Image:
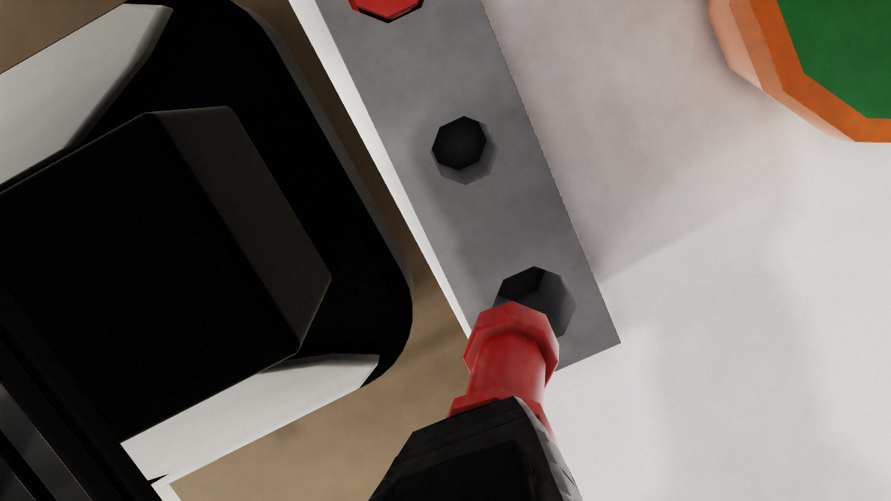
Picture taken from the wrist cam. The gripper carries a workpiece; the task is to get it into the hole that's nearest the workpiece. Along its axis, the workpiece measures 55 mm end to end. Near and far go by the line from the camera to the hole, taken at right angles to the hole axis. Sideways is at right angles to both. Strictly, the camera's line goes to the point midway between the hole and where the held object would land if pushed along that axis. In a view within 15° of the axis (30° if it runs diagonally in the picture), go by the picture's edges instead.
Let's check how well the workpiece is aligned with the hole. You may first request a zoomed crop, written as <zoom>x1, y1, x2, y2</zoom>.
<zoom>390, 190, 680, 480</zoom>
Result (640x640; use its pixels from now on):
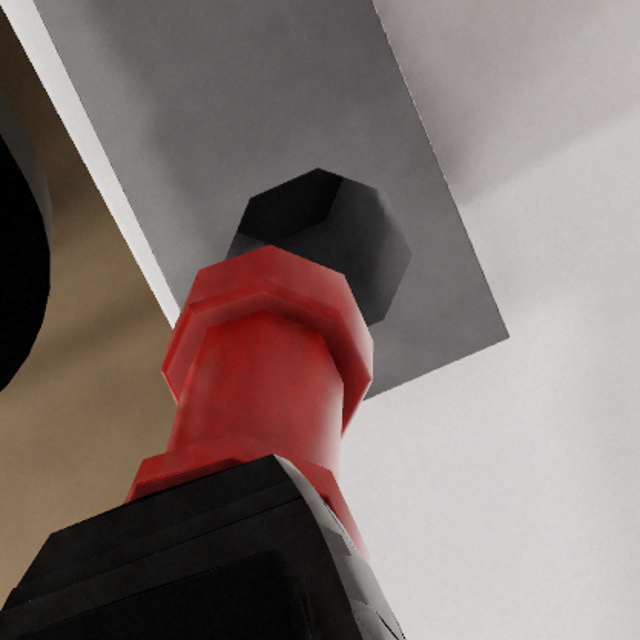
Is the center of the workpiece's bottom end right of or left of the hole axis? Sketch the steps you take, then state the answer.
Leading end at (271, 332), hole at (317, 259)
Gap along the axis ≈ 26.7 mm
Pushed straight in, it lands at (240, 247)
Its miss has a component of 66.0 px left
Scale that way ≈ 8.23 px/mm
Offset = 66.0 / 8.23 = 8.0 mm
So: Left
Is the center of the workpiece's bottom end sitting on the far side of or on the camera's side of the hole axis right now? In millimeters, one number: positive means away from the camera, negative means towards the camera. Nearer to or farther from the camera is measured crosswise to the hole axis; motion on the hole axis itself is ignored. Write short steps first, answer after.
Leading end at (271, 332), hole at (317, 259)
Gap along the axis ≈ 26.7 mm
Pushed straight in, it lands at (240, 247)
Its miss has a component of 42.0 px towards the camera
Scale that way ≈ 7.73 px/mm
Offset = 42.0 / 7.73 = 5.4 mm
So: -5.4
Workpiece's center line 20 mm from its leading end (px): (255, 435)
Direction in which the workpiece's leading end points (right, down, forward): [0.17, -0.33, 0.93]
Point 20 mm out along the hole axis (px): (350, 321)
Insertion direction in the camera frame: [-0.04, -0.25, 0.97]
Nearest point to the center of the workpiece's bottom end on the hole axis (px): (363, 345)
